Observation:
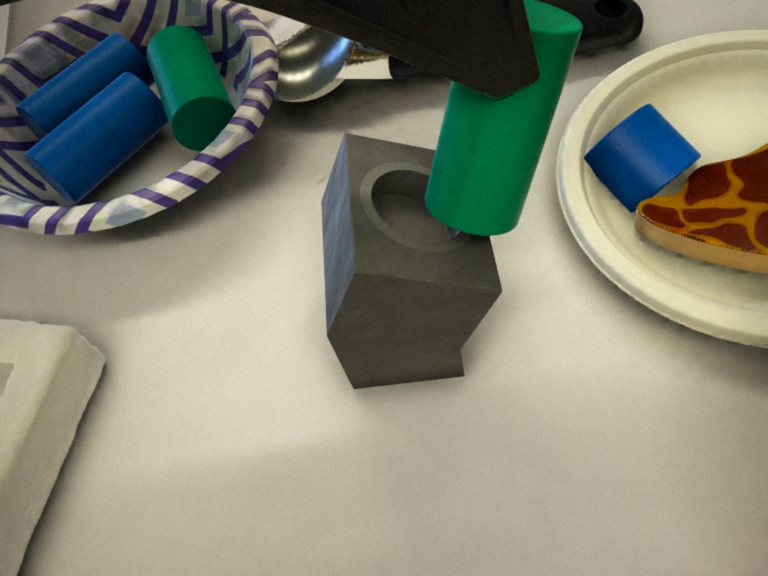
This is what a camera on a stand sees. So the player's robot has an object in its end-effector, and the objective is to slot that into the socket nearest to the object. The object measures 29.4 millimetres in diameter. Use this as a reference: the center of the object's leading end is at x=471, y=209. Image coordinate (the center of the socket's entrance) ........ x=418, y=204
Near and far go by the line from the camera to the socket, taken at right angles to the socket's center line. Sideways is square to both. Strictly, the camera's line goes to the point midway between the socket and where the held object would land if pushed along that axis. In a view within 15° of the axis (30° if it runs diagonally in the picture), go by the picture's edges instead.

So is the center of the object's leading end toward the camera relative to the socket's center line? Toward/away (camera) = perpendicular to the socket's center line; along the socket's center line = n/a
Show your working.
Leading end at x=471, y=209, socket at x=418, y=204
Gap along the axis ≈ 9.6 mm
Pushed straight in, it lands at x=459, y=230
Its miss has a component of 2.8 px toward the camera
Scale that way ≈ 2.09 px/mm
Offset = 2.8 / 2.09 = 1.3 mm
Final answer: yes

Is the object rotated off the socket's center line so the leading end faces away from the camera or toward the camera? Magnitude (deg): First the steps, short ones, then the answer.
If it were straight, the object would be seen about 51° from end-on
It's seen about 61° from end-on
Its back end leans 61 - 51 = 10° away from the camera, so its leading end points toward the camera
Final answer: 10° toward

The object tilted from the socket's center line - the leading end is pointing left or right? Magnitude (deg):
12° right
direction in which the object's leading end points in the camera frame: [-0.16, 0.78, 0.60]
